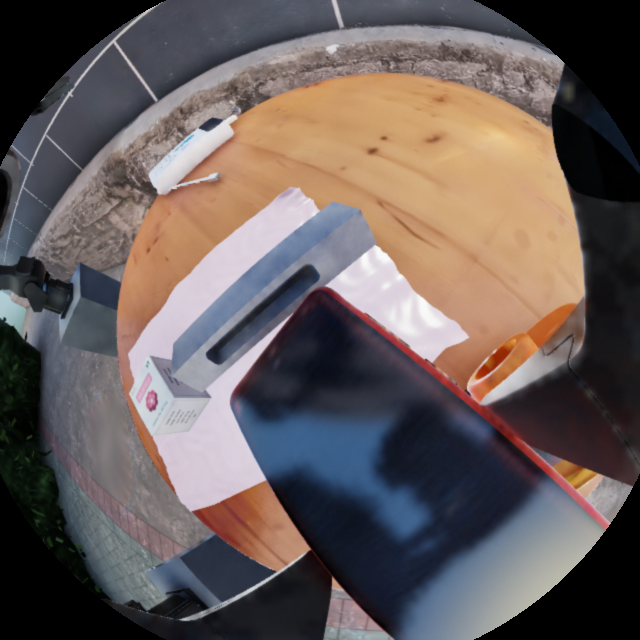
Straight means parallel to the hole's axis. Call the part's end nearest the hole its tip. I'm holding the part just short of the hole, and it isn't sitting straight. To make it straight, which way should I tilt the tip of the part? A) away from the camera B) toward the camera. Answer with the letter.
A

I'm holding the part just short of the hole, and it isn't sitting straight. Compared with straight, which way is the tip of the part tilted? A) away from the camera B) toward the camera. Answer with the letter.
B

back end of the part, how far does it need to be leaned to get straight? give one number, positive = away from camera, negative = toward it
-3°

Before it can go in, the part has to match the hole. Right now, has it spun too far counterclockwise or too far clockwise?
counterclockwise

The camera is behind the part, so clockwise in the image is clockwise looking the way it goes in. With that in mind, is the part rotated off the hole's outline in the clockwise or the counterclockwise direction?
It's rotated off in the counterclockwise direction.

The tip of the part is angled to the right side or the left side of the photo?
It is angled to the left side.

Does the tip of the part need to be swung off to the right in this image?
Yes.

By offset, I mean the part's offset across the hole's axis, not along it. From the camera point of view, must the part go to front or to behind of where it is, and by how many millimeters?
To front, 5.5 mm

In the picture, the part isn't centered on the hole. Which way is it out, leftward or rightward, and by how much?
Rightward, 0.9 mm

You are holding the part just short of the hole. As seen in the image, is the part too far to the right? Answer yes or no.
Yes

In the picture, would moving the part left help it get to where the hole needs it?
Yes
